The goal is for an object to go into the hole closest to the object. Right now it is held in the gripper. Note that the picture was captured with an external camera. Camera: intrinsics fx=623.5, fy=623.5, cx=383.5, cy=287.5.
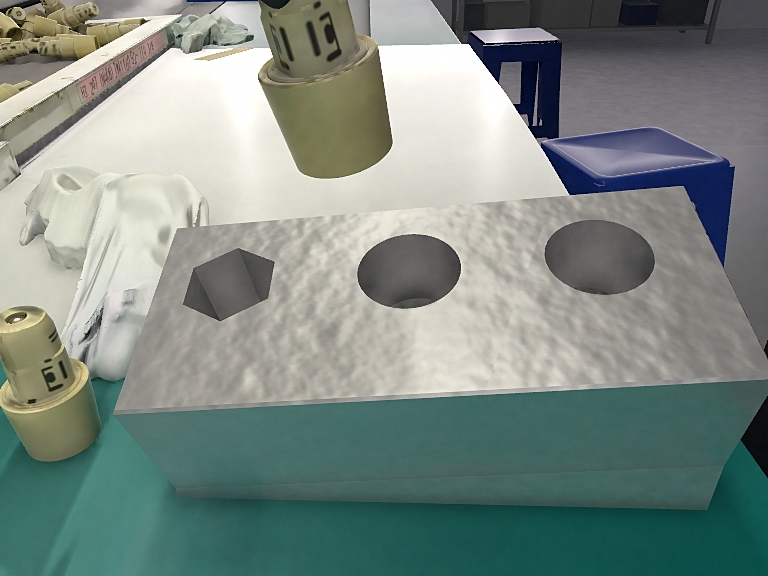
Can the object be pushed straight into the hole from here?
Not yet. Tilt the object's tail end 5° right and 7° closer to the camera, pivoting on its leading end. Move the object 9.5 mm right and 3.4 mm closer to the camera. Then slide it straight in.
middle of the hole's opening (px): (408, 269)
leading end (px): (344, 152)
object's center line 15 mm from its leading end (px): (323, 82)
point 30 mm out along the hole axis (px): (395, 166)
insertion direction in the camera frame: [0.12, 0.67, 0.74]
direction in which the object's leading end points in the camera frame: [0.22, 0.74, 0.64]
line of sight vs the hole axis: 44°
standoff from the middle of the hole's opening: 32.9 mm
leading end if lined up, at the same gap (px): (393, 154)
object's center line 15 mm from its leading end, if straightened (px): (330, 85)
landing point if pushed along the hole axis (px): (367, 265)
